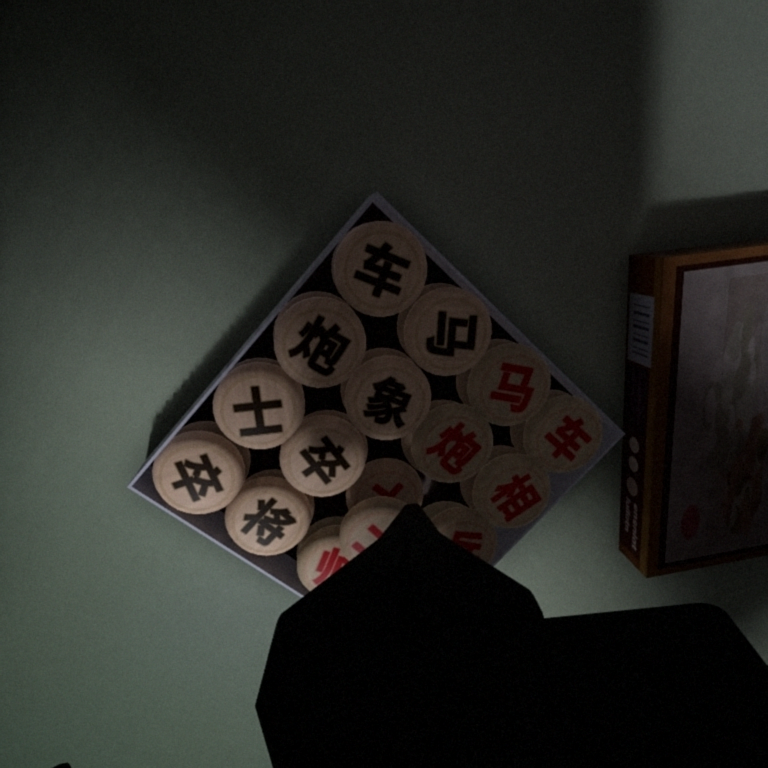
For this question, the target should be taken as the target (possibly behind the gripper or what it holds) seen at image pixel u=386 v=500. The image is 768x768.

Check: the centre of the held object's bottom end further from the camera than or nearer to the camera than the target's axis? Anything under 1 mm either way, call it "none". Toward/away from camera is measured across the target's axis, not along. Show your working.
Leading end at (381, 528), target at (386, 500)
Gap along the axis ≈ 8.2 mm
Pushed straight on, it lands at (377, 515)
Its miss has a component of 11.7 px further from the camera
Scale that way ≈ 2.6 px/mm
Offset = 11.7 / 2.6 = 4.5 mm
Final answer: Further
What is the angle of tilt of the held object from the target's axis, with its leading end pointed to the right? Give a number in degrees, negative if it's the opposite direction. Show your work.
Leading end at (381, 528)
10 mm back along its center line: (382, 546)
If it were straight, that would be at (385, 546)
The difference has a component of 3.1 px to the left
At about 3.28 px/mm, that's 3.1 / 3.28 = 0.9 mm
Its back end leans asin(0.9 / 10) = 5° that way, so its leading end points to the right
Final answer: +5
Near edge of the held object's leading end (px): (372, 494)
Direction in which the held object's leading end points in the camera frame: [-0.05, -0.30, 0.95]
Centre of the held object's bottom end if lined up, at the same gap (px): (390, 513)
